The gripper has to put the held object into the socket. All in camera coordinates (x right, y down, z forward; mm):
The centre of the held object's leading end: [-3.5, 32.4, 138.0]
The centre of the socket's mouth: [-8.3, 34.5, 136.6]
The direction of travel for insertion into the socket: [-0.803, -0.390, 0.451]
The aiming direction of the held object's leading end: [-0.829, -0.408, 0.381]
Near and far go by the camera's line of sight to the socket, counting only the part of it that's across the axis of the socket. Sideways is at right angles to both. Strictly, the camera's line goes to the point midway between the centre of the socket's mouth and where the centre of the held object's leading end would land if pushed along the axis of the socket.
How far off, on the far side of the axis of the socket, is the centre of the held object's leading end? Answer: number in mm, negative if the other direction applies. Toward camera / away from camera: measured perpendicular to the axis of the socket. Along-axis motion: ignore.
1.7
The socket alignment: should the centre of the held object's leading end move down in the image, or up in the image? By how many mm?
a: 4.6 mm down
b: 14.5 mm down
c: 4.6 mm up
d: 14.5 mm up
a
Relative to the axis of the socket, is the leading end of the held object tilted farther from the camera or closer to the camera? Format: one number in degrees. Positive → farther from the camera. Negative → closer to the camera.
-4
